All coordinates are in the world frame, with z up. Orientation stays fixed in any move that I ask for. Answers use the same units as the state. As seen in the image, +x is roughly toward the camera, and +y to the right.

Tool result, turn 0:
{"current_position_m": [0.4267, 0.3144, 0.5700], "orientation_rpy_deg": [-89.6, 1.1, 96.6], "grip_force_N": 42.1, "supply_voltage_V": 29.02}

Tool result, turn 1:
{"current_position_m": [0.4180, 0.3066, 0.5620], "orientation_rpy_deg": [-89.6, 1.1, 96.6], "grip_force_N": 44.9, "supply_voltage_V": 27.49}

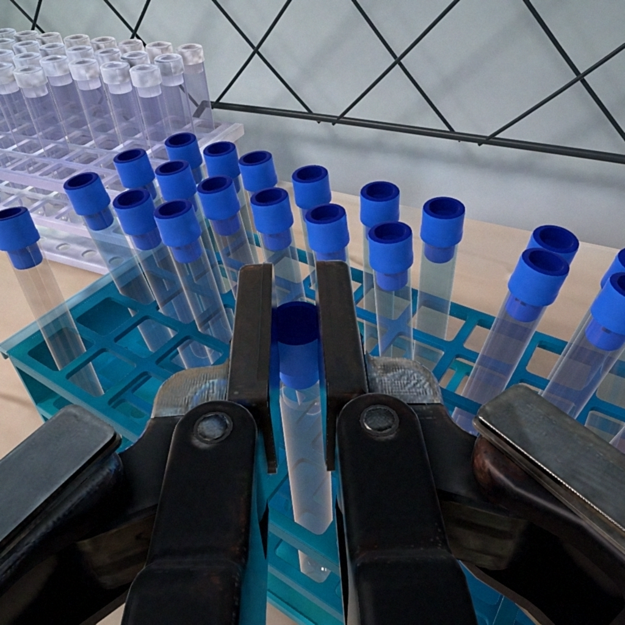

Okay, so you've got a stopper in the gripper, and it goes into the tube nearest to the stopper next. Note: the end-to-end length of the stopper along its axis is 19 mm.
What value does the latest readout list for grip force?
44.9 N
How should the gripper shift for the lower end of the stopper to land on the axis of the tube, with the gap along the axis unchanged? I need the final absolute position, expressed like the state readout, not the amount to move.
[0.4206, 0.3073, 0.5620]
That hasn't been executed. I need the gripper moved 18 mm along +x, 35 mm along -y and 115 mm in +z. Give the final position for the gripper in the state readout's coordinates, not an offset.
[0.4360, 0.2716, 0.6770]
